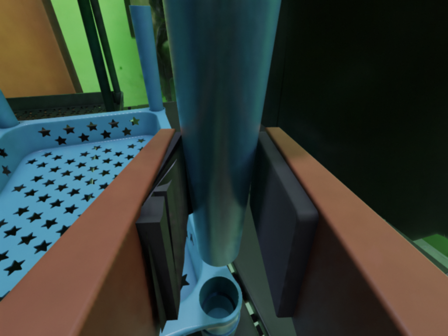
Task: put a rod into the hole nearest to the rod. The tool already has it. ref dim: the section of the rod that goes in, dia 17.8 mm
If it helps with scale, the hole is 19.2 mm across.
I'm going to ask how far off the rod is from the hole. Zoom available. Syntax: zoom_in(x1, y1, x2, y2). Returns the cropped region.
zoom_in(130, 76, 390, 336)
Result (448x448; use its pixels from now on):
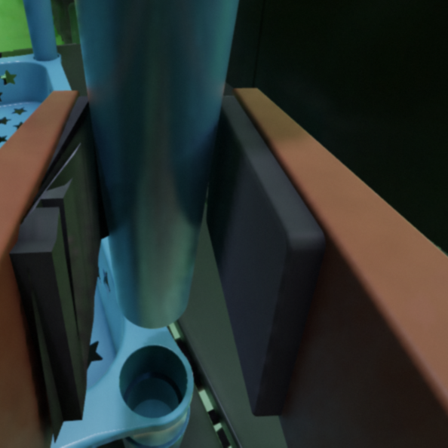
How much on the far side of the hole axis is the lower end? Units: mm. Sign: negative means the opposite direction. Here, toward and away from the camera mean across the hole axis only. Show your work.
Lower end at (152, 295), hole at (153, 378)
Gap along the axis ≈ 33.4 mm
Pushed straight in, it lands at (151, 361)
Its miss has a component of 16.8 px away from the camera
Scale that way ≈ 3.58 px/mm
Offset = 16.8 / 3.58 = 4.7 mm
So: 4.7
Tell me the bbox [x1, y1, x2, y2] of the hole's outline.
[119, 345, 187, 417]
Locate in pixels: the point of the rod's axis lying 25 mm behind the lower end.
(153, 230)
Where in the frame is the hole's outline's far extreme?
(153, 344)
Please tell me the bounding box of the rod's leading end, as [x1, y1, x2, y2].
[116, 264, 188, 331]
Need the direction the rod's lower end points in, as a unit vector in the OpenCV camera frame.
[-0.02, 0.76, 0.65]
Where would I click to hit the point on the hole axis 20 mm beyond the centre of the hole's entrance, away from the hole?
(154, 342)
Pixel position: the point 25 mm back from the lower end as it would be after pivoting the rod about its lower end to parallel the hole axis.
(153, 223)
